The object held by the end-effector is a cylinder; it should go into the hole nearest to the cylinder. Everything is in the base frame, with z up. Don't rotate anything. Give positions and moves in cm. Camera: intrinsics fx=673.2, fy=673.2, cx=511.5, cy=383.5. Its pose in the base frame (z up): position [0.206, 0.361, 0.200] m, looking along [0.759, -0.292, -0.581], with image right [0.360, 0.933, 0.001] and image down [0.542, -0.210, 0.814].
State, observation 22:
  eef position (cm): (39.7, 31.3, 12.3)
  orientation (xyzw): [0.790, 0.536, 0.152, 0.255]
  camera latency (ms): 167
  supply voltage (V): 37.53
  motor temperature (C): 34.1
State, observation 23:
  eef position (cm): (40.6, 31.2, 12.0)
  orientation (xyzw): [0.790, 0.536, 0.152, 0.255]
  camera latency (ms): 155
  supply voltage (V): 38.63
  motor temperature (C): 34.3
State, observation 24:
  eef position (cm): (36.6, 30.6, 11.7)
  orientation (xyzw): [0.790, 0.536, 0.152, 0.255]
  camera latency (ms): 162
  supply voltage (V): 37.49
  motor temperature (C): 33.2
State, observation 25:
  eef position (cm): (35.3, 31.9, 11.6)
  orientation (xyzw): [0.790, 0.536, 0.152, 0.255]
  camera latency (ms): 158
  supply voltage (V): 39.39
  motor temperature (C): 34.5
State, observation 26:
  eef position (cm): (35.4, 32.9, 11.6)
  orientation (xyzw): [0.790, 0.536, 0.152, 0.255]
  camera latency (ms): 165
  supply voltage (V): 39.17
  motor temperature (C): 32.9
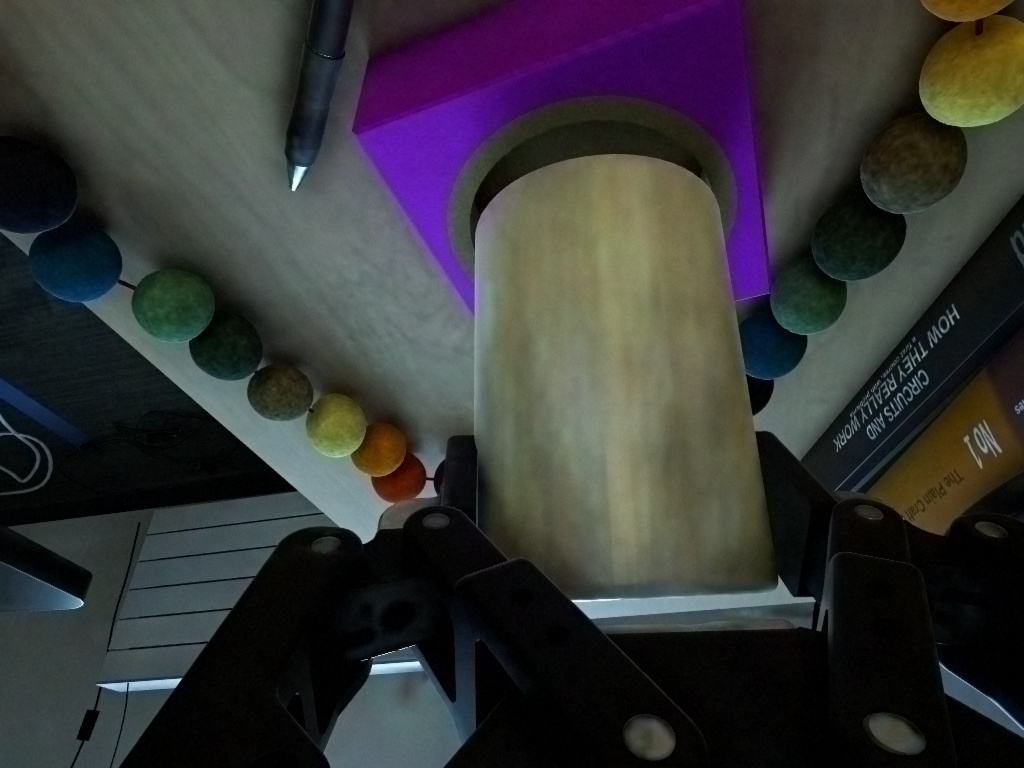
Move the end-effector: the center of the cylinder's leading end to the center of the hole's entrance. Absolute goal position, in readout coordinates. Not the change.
(36.1, 32.6, 10.7)
